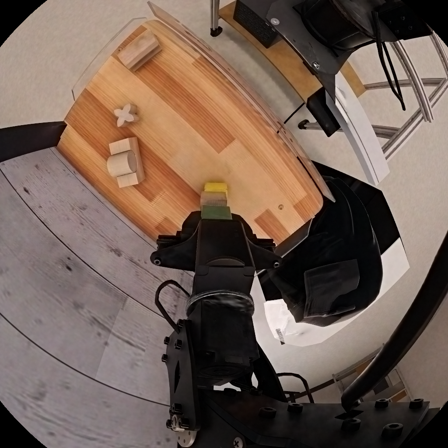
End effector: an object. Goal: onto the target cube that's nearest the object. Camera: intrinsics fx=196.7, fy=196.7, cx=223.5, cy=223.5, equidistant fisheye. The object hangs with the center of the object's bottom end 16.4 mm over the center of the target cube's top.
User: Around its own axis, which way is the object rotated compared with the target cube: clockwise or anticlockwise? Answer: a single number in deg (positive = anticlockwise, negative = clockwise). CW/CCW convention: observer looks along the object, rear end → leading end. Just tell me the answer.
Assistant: -1.5

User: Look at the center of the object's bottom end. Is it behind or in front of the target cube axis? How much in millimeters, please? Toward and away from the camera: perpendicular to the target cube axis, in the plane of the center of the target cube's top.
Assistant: 0 mm

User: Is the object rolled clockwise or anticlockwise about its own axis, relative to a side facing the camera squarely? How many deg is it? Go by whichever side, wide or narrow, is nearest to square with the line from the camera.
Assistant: 6.0 degrees clockwise
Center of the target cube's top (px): (213, 211)
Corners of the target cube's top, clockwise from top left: (200, 198), (227, 199), (225, 223), (199, 222)
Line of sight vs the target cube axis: 23.2 degrees
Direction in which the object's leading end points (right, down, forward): [-0.06, -0.53, 0.85]
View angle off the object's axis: 29.9 degrees
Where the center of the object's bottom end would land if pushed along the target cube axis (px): (214, 211)
